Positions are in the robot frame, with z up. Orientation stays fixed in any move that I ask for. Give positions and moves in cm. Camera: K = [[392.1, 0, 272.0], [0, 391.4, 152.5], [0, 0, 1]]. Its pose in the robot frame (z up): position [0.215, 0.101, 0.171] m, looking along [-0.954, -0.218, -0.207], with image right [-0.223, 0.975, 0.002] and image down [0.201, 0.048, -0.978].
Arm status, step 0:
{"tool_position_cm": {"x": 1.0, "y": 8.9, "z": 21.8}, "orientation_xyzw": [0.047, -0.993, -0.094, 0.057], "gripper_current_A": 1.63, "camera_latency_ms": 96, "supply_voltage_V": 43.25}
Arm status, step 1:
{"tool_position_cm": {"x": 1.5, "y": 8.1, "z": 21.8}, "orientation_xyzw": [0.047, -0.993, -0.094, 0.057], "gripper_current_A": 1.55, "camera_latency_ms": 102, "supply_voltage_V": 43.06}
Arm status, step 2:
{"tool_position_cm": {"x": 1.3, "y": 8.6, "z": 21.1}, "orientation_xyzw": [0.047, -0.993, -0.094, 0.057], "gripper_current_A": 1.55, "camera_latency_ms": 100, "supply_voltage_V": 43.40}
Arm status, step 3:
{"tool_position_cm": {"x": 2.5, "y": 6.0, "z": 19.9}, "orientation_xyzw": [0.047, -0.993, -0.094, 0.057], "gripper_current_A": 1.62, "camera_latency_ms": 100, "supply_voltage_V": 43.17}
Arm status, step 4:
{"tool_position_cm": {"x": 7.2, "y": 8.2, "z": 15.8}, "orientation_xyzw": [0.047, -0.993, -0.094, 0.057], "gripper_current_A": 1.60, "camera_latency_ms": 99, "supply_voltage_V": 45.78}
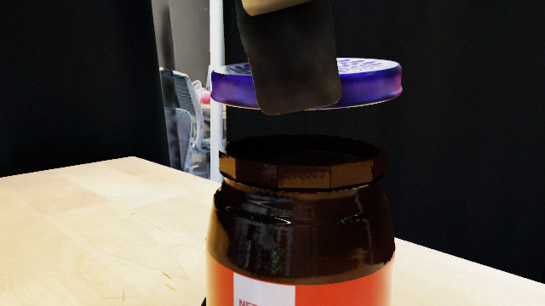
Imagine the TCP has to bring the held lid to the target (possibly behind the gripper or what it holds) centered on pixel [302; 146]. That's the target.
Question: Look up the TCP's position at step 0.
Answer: {"x": 1.0, "y": 8.9, "z": 21.8}
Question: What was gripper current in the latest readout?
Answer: 1.60 A
